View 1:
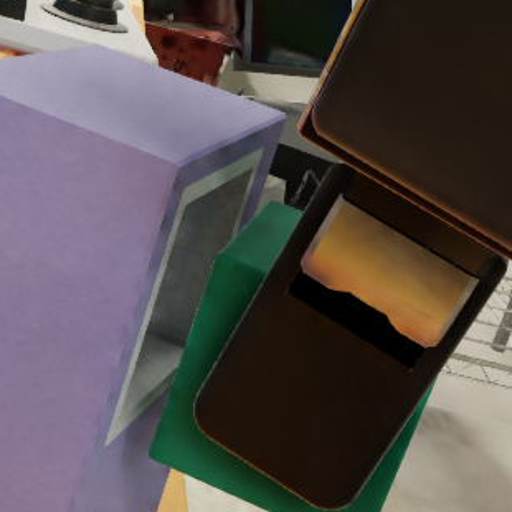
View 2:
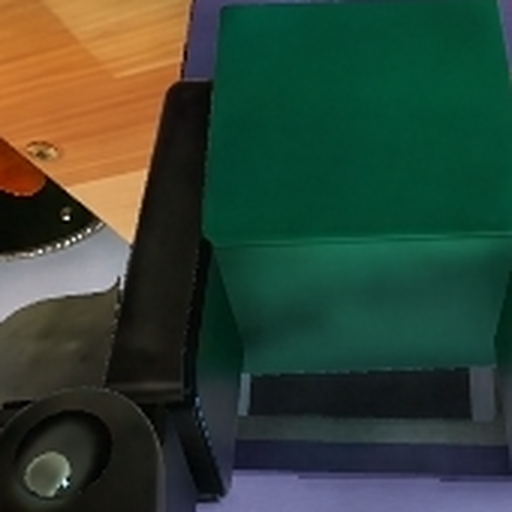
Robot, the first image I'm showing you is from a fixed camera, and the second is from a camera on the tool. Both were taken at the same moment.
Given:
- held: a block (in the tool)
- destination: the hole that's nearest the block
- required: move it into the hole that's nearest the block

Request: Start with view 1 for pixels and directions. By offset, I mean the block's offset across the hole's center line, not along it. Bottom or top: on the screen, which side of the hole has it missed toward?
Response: bottom
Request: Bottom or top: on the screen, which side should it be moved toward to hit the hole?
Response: top
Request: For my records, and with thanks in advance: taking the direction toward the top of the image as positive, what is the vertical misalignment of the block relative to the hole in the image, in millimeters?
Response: -3.1 mm
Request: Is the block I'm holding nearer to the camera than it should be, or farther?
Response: It's farther than it should be.
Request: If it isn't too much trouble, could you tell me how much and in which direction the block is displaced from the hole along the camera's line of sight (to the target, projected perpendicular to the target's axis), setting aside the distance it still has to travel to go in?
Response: 1.1 mm away from the camera
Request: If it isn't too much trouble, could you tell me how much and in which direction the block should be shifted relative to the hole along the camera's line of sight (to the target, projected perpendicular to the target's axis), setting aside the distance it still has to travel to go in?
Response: 1.1 mm toward the camera
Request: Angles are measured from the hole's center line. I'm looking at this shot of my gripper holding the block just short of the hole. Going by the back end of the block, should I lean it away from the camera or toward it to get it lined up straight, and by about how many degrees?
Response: Toward the camera, 4°
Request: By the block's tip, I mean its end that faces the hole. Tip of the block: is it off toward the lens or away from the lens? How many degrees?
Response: Toward the lens, 4°
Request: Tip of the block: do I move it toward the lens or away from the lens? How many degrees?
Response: Away from the lens, 4°
